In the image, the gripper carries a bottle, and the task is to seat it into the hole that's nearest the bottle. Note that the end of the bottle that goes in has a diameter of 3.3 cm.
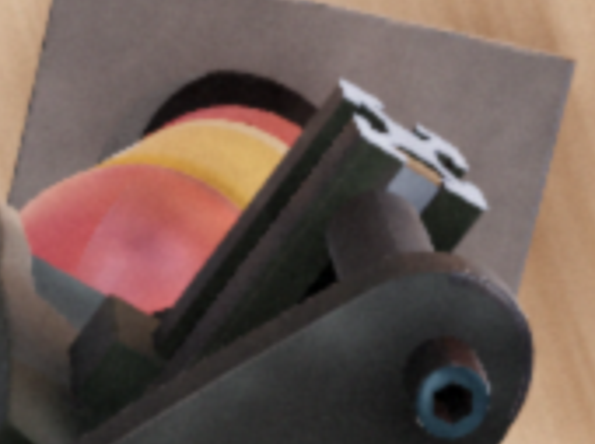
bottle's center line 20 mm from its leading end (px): (201, 256)

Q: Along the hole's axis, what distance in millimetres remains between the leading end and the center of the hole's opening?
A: Unclear when looking along the axis: probably 0 to 22 mm. A look from the side would help.
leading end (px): (236, 225)
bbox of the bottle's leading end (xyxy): [119, 105, 358, 343]
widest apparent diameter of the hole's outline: 270 px
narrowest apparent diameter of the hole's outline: 264 px

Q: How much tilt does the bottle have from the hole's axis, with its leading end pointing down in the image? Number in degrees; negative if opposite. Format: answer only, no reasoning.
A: -6

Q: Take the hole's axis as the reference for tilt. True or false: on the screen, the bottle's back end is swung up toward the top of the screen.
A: False

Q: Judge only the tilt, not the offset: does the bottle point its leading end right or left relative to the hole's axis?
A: right

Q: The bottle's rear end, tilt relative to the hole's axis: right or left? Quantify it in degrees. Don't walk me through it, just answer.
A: 5 degrees left
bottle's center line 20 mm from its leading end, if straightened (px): (216, 241)
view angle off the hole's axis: 9 degrees
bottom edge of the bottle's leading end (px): (238, 344)

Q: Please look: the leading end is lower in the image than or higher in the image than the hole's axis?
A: lower
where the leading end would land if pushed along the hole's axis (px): (239, 223)
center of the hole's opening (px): (223, 205)
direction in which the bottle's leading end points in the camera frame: [0.31, -0.15, 0.94]
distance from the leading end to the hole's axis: 3.2 mm
